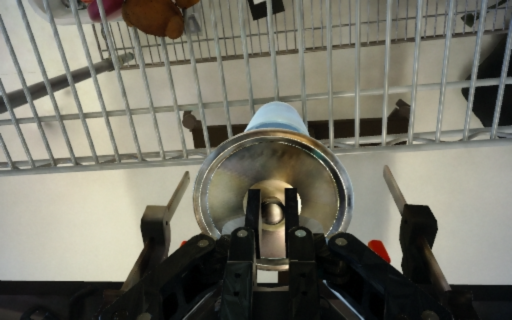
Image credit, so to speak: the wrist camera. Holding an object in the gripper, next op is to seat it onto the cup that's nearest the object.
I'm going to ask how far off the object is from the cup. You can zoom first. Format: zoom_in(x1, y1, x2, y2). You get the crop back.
zoom_in(200, 100, 410, 310)
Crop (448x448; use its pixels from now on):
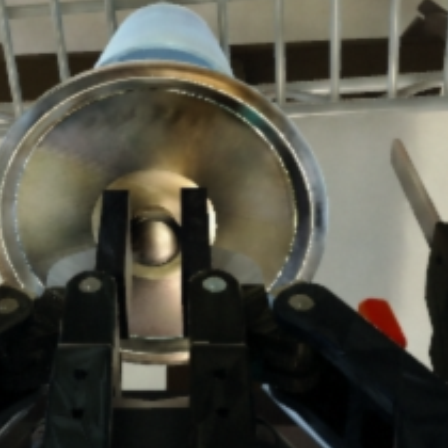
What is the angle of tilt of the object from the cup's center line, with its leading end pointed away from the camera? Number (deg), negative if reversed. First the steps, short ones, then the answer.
If it were straight, the object would be seen about 32° from end-on
It's seen about 27° from end-on
Its rear end leans 32 - 27 = 5° nearer to the camera, so its leading end points further from the camera
Answer: 5
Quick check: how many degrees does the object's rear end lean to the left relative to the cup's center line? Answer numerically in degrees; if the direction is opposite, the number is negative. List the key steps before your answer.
Leading end at [153, 219]
10 mm back along its center line: [153, 235]
If it were straight, that would be at [152, 237]
The difference has a component of 0.6 px to the right
At about 3.57 px/mm, that's 0.6 / 3.57 = 0.2 mm
Its rear end leans asin(0.2 / 10) = 1° that way, so its leading end points to the left
Answer: -1
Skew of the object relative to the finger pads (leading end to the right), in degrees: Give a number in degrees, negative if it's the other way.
0
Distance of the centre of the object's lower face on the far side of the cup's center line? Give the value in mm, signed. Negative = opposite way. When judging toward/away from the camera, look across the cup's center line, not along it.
26.9
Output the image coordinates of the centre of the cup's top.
[159, 125]
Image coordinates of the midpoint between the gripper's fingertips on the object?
[156, 217]
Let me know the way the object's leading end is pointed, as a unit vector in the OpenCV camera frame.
[0.06, -0.35, 0.93]
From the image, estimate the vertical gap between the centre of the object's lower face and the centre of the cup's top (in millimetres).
7.1 mm
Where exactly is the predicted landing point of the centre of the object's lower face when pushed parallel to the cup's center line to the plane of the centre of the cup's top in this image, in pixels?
[154, 206]
